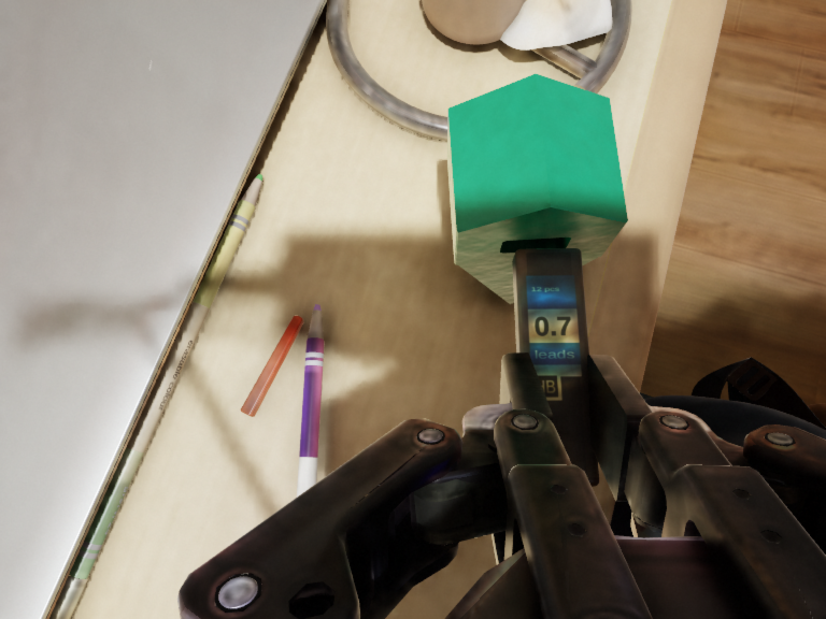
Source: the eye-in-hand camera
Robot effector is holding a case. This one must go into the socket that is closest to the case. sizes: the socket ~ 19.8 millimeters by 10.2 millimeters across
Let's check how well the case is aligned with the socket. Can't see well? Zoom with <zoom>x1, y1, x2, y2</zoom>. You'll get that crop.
<zoom>370, 190, 650, 470</zoom>
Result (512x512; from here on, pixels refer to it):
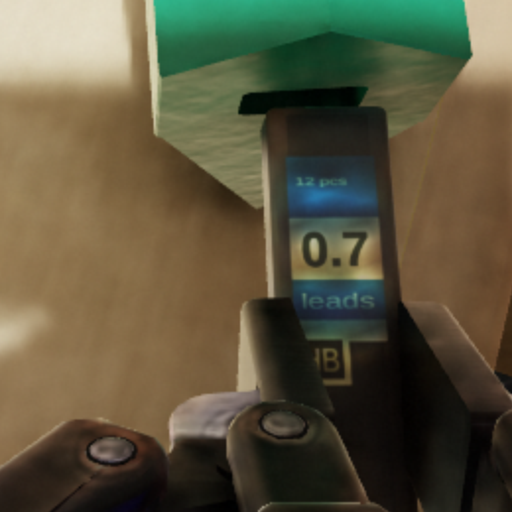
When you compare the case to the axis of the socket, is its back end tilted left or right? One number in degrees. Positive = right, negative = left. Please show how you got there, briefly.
Leading end at (321, 114)
30 mm back along its center line: (333, 299)
If it were straight, that would be at (342, 299)
The difference has a component of 8.8 px left
At about 6.73 px/mm, that's 8.8 / 6.73 = 1.3 mm
Its back end leans asin(1.3 / 30) = 2° that way, so its leading end points right
Final answer: -2
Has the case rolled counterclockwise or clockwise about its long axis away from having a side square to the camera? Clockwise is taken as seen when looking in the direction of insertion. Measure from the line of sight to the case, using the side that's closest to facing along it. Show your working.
Across its leading end, its midline runs from (262, 115) to (381, 114)
Square to the camera, that would run from (262, 119) to (383, 110)
So it's rolled about 11° clockwise
Final answer: clockwise
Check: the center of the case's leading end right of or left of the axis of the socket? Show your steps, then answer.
Leading end at (321, 114), socket at (301, 101)
Gap along the axis ≈ 2.5 mm
Pushed straight in, it lands at (320, 100)
Its miss has a component of 18.7 px right
Scale that way ≈ 6.39 px/mm
Offset = 18.7 / 6.39 = 2.9 mm
Final answer: right
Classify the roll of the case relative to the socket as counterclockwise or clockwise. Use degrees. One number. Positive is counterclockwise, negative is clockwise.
0
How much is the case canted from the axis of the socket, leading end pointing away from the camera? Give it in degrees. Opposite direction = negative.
1
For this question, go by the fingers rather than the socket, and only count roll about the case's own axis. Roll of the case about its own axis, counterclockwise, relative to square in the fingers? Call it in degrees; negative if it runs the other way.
0
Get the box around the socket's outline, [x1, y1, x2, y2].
[236, 85, 370, 115]
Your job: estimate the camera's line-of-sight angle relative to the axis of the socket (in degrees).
70
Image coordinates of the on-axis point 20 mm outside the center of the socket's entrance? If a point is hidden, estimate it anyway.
(314, 221)
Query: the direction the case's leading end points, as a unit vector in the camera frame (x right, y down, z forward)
[0.00, -0.96, 0.27]
